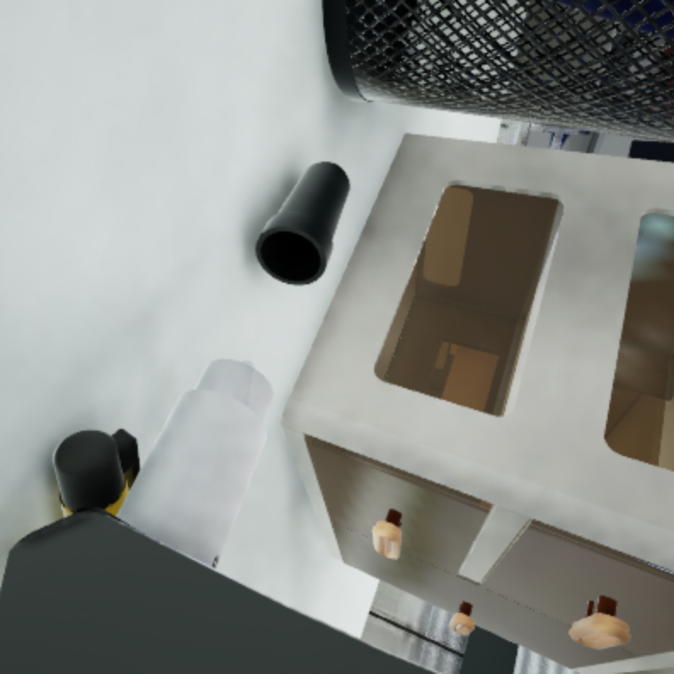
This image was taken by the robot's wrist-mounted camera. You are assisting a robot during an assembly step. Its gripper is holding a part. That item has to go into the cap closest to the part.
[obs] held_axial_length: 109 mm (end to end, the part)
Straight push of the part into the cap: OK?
No. Move the part 1.6 mm left and 4.4 mm farther from the camera. Then guide it straight in.
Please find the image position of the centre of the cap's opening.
(290,257)
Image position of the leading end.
(248,362)
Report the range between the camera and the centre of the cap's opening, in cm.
12.3 cm
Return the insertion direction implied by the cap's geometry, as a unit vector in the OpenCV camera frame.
[0.37, -0.68, 0.64]
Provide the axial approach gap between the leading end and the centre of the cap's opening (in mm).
34.2
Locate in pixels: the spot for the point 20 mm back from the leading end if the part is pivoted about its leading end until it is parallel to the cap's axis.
(203,458)
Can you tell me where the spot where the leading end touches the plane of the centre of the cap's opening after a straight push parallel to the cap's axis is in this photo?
(303,246)
